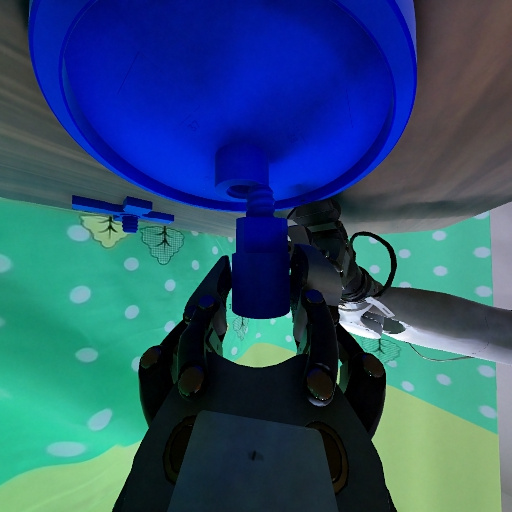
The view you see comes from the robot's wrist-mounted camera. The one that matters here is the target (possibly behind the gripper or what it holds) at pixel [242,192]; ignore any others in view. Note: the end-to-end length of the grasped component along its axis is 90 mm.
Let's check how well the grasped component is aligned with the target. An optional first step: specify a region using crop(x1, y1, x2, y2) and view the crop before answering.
crop(150, 110, 330, 290)
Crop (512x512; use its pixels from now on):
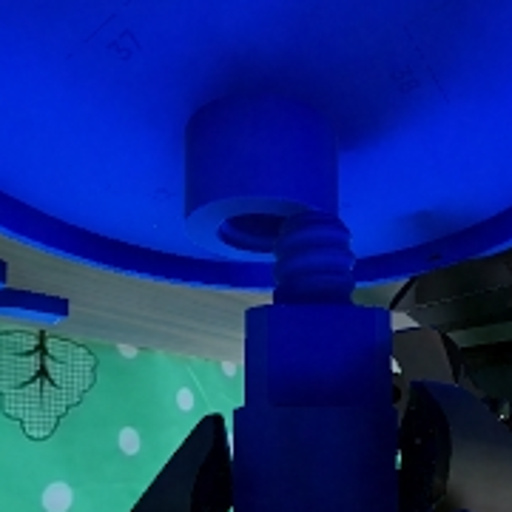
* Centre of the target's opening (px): [263, 235]
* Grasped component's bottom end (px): [313, 224]
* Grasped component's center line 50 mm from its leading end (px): [314, 411]
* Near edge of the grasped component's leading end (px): [315, 209]
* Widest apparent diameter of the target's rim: 91 px
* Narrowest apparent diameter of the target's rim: 38 px
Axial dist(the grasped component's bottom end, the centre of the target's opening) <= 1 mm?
Yes
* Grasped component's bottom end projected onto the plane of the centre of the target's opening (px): [313, 222]
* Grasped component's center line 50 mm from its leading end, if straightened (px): [313, 411]
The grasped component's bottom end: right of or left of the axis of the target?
Right
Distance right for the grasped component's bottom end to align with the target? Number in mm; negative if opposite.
-14
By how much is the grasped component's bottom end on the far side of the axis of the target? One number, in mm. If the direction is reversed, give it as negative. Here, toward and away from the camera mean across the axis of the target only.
-9
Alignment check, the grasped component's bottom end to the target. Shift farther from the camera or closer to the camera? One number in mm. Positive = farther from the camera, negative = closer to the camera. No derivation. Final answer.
9
